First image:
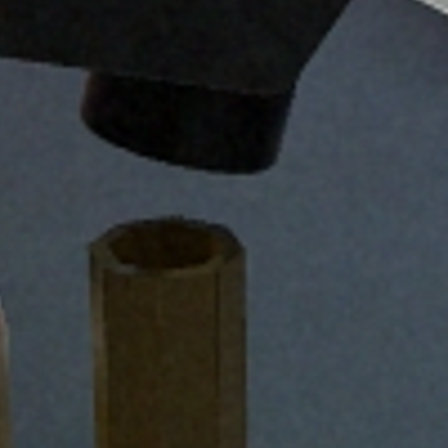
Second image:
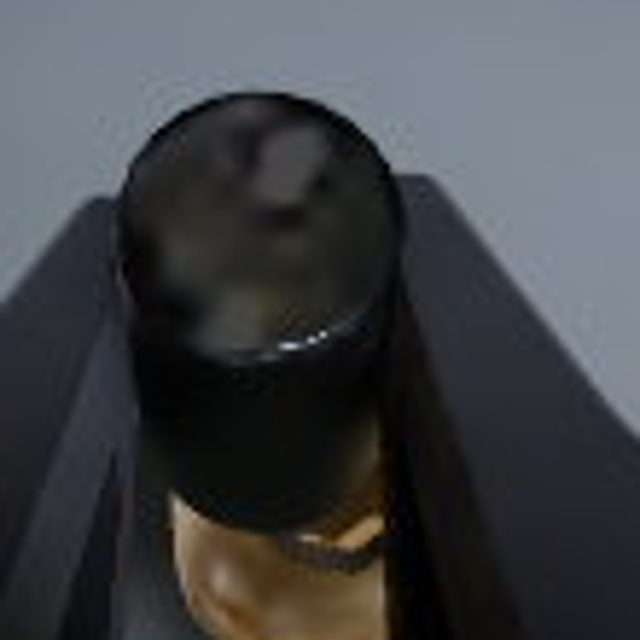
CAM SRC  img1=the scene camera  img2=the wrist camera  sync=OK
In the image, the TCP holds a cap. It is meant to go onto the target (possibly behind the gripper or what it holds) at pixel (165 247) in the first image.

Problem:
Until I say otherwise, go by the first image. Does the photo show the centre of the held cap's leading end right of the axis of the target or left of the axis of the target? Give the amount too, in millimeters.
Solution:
1.0 mm right
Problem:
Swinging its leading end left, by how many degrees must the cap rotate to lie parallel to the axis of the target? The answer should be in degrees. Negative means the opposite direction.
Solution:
-15
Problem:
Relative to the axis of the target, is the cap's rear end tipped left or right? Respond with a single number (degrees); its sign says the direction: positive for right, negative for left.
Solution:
15
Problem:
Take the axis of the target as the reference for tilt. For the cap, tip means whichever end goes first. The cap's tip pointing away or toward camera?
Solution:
toward
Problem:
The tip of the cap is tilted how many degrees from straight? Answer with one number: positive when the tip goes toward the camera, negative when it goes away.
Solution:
+8°
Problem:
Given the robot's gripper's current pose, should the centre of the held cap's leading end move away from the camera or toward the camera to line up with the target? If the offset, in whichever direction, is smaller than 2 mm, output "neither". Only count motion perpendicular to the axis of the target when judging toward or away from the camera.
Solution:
Toward
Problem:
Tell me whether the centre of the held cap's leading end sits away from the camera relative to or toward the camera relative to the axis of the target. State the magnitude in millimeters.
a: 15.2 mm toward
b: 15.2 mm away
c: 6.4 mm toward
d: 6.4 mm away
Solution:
d
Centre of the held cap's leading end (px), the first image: x=176, y=145
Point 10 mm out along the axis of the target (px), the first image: x=162, y=125
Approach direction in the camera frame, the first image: [-0.02, 0.90, 0.44]
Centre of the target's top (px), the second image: x=338, y=478
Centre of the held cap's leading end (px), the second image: x=261, y=411
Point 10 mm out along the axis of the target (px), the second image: x=346, y=476
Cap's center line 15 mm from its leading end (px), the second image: x=260, y=322
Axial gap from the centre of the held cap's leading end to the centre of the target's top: 5.7 mm
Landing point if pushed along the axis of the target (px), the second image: x=260, y=414
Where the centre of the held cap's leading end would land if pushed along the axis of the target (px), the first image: x=178, y=213
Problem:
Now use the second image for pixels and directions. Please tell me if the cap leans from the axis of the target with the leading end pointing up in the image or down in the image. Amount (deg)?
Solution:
17° down
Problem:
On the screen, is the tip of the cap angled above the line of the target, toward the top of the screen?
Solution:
No
